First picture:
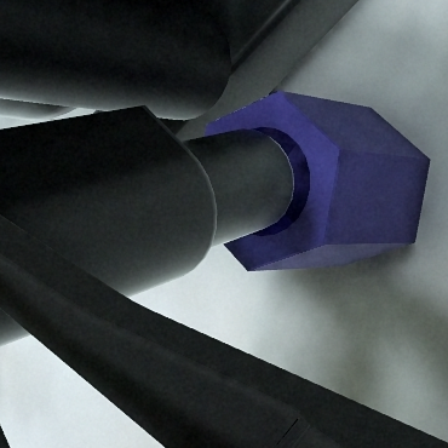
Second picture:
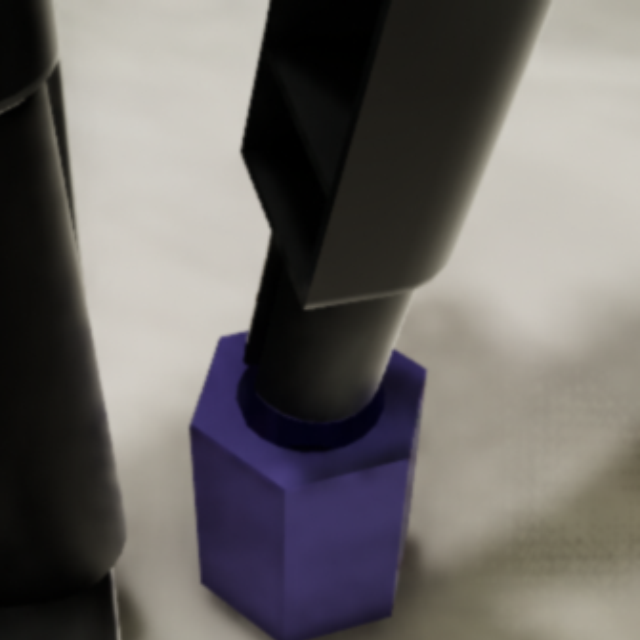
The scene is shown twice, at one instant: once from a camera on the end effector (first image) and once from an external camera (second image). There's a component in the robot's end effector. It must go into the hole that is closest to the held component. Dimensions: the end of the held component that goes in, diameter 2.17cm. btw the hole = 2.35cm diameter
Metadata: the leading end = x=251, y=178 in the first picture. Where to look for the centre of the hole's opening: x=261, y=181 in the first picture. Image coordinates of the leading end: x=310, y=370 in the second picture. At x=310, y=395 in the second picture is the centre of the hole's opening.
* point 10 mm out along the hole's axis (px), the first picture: x=235, y=179
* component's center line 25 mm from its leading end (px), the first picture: x=182, y=198
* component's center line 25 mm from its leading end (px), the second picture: x=343, y=261
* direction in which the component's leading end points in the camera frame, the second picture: [-0.18, 0.56, 0.81]
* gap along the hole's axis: 5.0 mm
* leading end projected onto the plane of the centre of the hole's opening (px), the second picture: x=309, y=392
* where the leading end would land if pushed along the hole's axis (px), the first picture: x=264, y=179
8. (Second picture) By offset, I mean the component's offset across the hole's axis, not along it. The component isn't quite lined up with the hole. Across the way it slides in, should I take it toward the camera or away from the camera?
toward
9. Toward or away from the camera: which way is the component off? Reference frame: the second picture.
Away from the camera
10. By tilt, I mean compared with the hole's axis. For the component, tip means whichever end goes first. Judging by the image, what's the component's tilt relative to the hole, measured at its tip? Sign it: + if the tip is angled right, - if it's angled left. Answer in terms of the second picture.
-9.8°
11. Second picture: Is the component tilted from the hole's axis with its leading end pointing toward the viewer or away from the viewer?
away
